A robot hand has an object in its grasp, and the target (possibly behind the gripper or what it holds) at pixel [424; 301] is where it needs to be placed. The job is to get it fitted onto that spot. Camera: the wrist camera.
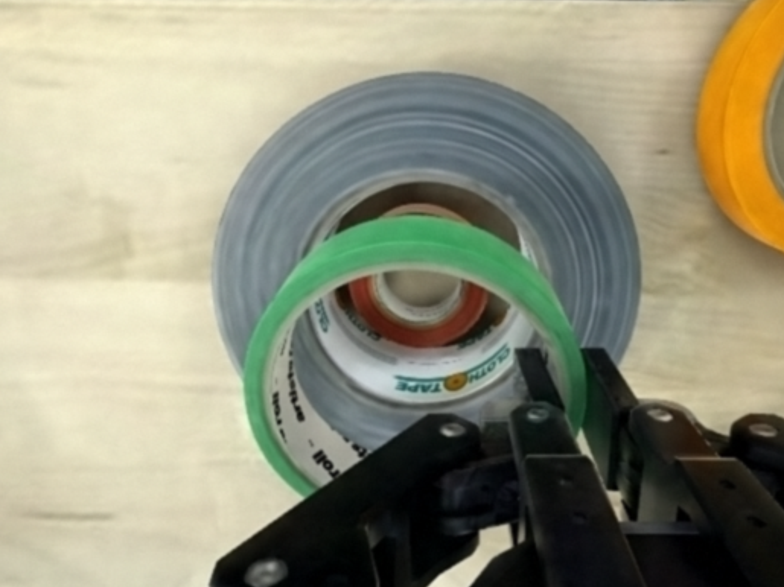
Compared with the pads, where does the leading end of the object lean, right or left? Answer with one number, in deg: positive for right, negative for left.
0.2

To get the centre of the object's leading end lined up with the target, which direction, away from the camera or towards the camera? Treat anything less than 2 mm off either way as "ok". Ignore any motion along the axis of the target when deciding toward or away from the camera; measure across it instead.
towards

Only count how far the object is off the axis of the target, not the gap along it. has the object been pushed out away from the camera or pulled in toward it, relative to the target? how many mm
pushed out away from the camera, 12 mm

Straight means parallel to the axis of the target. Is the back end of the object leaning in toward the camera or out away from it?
away

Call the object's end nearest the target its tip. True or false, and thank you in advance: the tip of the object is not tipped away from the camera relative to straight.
True

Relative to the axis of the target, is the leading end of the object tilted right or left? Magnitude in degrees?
left, 0.7°
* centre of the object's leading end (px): [417, 358]
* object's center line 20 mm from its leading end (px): [413, 394]
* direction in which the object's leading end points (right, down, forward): [0.03, -0.39, 0.92]
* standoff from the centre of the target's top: 18 mm
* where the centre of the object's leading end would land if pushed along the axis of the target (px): [420, 336]
